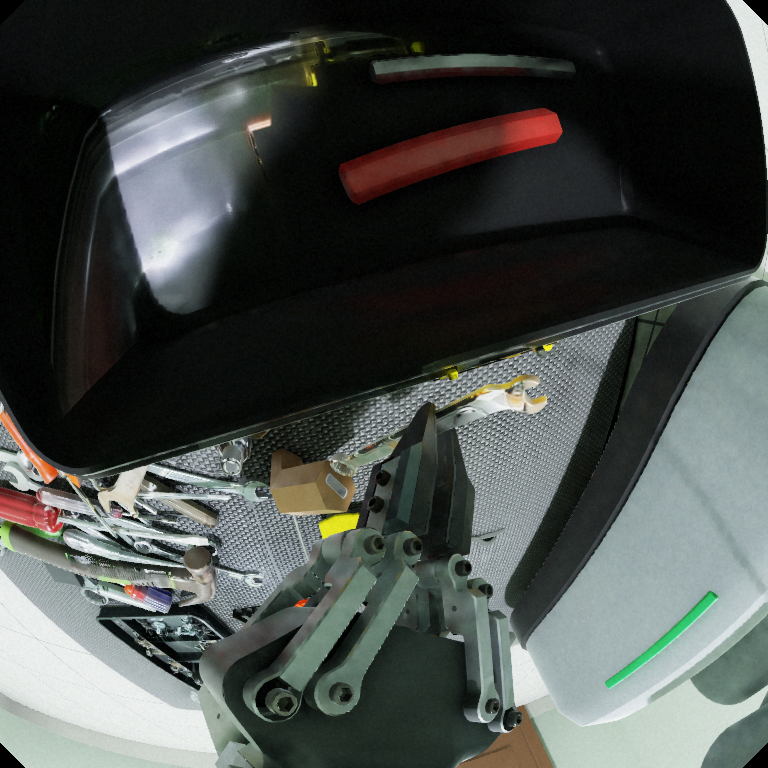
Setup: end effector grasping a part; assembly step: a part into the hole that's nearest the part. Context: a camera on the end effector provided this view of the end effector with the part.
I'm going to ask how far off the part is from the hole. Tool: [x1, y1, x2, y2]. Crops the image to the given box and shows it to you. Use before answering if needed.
[290, 400, 440, 550]
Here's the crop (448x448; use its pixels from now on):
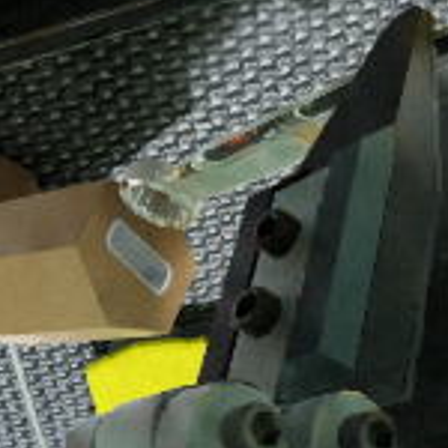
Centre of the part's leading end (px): (139, 203)
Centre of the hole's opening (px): (139, 257)
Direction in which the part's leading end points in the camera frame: [-0.61, 0.38, 0.70]
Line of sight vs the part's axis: 33 degrees
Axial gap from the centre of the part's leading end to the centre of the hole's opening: 6.2 mm
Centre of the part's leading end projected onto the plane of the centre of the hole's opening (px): (117, 207)
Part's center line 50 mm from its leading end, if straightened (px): (355, 155)
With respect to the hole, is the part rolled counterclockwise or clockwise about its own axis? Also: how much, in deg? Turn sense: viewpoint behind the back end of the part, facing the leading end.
Counterclockwise, 1 degree
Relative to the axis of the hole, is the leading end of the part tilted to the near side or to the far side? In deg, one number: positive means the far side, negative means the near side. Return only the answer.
13
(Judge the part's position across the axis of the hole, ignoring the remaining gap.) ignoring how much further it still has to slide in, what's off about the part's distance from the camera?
it's too close
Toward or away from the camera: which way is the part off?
Toward the camera
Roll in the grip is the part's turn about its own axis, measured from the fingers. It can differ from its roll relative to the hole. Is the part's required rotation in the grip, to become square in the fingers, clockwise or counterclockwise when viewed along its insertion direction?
Counterclockwise
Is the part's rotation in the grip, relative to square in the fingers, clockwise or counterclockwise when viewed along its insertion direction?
Clockwise
